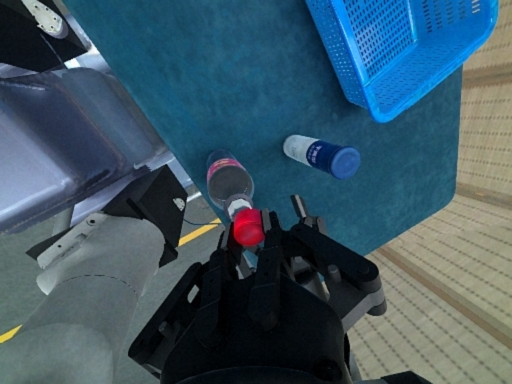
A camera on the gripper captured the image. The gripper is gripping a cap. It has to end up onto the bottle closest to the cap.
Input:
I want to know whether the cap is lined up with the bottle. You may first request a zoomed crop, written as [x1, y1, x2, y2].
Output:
[180, 170, 280, 270]
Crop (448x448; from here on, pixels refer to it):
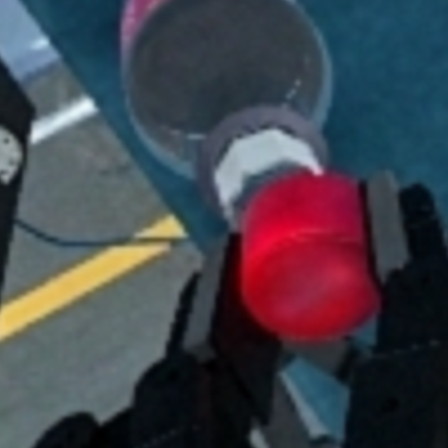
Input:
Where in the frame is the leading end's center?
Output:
(312, 228)
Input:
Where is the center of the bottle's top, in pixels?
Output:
(279, 208)
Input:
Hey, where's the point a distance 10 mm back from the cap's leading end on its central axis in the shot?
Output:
(314, 259)
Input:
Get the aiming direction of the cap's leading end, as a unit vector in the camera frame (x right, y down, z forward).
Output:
[-0.07, -0.51, 0.86]
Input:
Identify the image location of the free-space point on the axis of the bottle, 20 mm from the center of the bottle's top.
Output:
(298, 257)
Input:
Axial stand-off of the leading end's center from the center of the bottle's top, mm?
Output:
6.3 mm
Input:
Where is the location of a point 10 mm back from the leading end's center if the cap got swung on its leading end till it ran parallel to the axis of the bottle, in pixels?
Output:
(323, 253)
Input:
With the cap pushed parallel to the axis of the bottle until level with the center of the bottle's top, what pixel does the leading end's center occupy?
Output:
(306, 214)
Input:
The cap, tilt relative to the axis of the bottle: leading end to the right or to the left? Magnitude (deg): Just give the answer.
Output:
13° right
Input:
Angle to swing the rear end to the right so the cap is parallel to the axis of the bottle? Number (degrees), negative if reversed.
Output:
13
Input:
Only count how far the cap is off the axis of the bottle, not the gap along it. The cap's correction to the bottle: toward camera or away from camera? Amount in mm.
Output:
Toward camera, 4.2 mm.
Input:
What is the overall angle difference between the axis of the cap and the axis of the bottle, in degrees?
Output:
14
